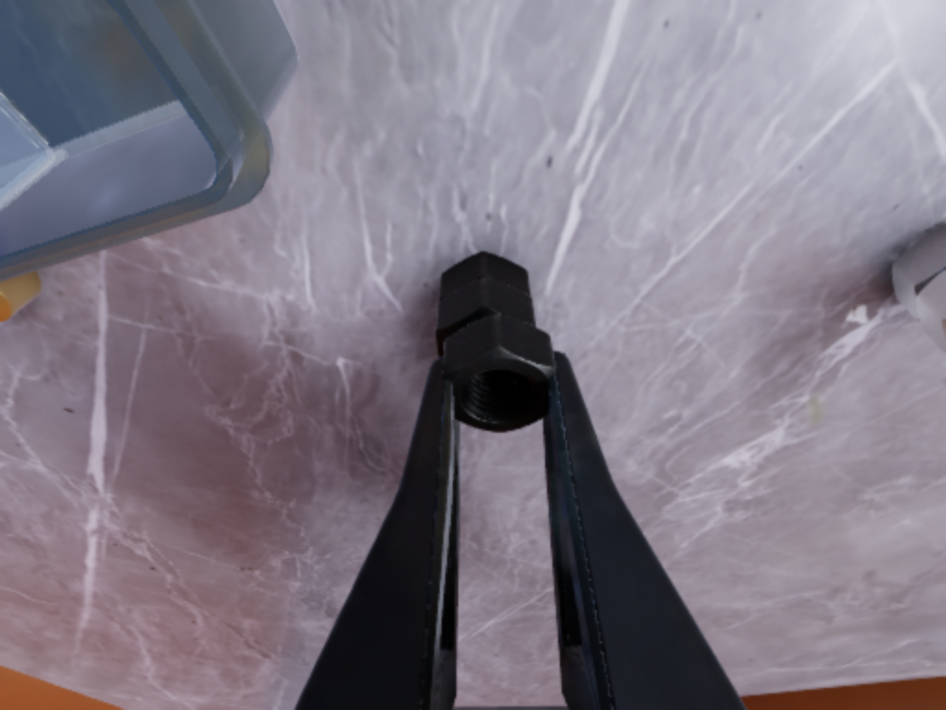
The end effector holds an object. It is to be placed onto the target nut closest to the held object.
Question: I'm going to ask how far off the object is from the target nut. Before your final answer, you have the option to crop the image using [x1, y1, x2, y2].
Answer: [420, 240, 620, 440]
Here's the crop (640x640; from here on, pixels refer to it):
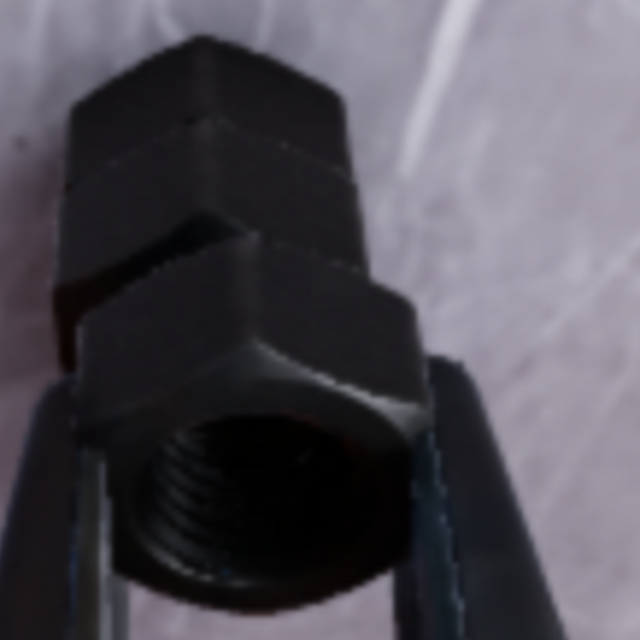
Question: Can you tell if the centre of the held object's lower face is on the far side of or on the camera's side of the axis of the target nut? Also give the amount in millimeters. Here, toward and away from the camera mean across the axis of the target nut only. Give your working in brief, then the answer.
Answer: Leading end at x=250, y=371, target nut at x=214, y=360
Gap along the axis ≈ 3.6 mm
Pushed straight on, it lands at x=248, y=337
Its miss has a component of 21.1 px towards the camera
Scale that way ≈ 9.9 px/mm
Offset = 21.1 / 9.9 = 2.1 mm
Final answer: Camera's side, 2.1 mm
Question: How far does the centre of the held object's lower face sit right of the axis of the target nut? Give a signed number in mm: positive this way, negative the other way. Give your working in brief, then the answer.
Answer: Leading end at x=250, y=371, target nut at x=214, y=360
Gap along the axis ≈ 3.6 mm
Pushed straight on, it lands at x=248, y=337
Its miss has a component of 34.4 px right
Scale that way ≈ 13.41 px/mm
Offset = 34.4 / 13.41 = 2.6 mm
Final answer: 2.6
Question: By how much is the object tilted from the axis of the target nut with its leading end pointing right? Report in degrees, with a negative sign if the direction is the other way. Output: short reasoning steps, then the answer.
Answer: Leading end at x=250, y=371
10 mm back along its center line: x=254, y=471
If it were straight, that would be at x=255, y=473
The difference has a component of 0.6 px left
At about 14.65 px/mm, that's 0.6 / 14.65 = 0.0 mm
Its back end leans asin(0.0 / 10) = 0° that way
Final answer: 0
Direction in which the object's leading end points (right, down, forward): [0.00, -0.68, 0.74]
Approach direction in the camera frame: [0.00, -0.69, 0.73]
